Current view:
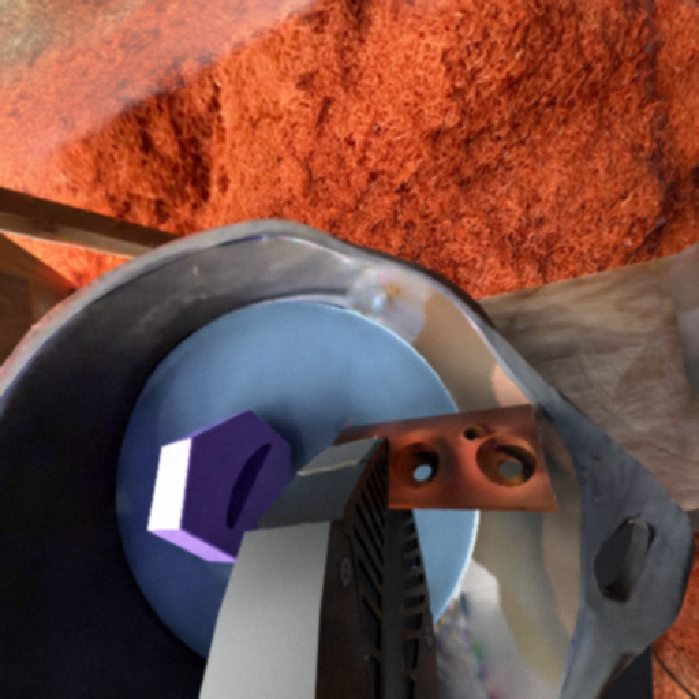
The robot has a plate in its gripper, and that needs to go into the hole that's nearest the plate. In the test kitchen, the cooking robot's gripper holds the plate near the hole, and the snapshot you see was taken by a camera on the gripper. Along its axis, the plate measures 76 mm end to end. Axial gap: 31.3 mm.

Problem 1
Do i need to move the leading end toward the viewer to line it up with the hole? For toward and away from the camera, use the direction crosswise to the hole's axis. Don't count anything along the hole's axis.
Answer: Yes
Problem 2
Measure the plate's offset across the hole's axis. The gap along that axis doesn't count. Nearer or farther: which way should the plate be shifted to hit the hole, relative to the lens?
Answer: Nearer
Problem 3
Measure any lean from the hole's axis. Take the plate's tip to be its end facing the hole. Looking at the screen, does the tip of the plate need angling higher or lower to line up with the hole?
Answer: Lower
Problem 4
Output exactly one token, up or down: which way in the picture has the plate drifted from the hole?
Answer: up
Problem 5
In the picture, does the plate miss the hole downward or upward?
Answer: It misses upward in the picture.
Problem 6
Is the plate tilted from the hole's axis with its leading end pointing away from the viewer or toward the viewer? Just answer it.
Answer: Toward
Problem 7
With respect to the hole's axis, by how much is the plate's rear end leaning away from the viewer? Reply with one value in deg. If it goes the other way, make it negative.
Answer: 3.2
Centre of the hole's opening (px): [247, 478]
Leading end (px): [332, 459]
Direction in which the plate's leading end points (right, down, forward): [-0.85, 0.23, 0.47]
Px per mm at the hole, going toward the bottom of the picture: 2.6
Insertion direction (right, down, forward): [-0.82, 0.32, 0.48]
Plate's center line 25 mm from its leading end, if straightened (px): [384, 450]
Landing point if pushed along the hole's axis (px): [279, 468]
